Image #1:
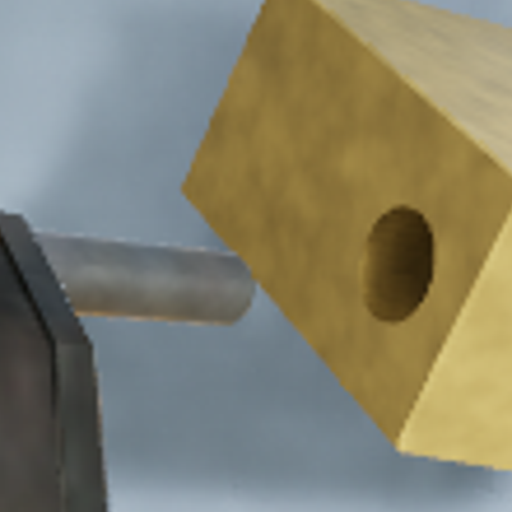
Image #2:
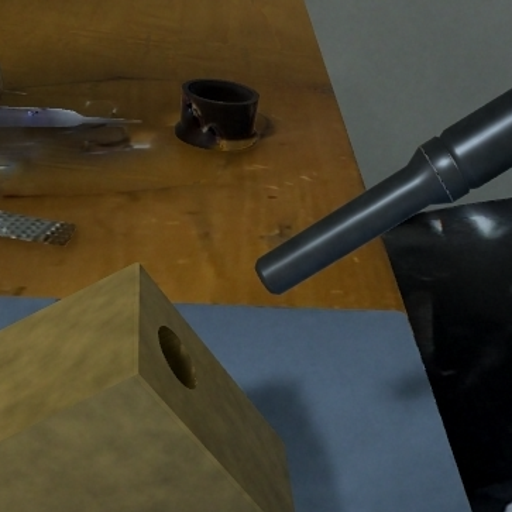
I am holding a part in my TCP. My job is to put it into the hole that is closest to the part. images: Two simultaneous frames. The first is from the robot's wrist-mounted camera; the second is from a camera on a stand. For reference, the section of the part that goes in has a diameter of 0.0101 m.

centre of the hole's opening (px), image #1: [396, 264]
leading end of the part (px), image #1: [237, 289]
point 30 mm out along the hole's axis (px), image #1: [119, 205]
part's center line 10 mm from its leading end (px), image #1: [142, 280]
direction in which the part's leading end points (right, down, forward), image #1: [0.90, 0.14, 0.41]
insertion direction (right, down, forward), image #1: [0.90, 0.23, 0.37]
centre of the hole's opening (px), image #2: [177, 357]
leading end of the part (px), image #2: [264, 280]
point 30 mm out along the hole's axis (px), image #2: [350, 273]
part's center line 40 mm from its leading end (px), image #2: [486, 143]
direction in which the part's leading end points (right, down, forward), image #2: [-0.86, 0.51, 0.08]
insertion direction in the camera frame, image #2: [-0.90, 0.43, 0.08]
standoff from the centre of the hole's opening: 17.2 mm
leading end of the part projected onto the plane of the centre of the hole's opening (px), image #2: [166, 327]
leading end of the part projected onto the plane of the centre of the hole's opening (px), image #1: [393, 320]
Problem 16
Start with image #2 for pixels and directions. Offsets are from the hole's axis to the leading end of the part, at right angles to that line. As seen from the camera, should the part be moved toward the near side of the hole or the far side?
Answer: near
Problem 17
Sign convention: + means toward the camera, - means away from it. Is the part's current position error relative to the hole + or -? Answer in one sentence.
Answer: The error is -.
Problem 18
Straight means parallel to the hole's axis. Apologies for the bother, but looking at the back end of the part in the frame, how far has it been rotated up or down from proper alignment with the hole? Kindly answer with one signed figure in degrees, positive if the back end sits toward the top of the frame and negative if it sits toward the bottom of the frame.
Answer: +5°
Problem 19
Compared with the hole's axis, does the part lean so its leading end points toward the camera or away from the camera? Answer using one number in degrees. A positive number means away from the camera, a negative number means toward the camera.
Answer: -1
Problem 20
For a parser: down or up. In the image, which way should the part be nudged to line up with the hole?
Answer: down
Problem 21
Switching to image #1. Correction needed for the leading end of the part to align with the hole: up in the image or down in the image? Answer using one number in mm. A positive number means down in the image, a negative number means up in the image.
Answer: -5.1
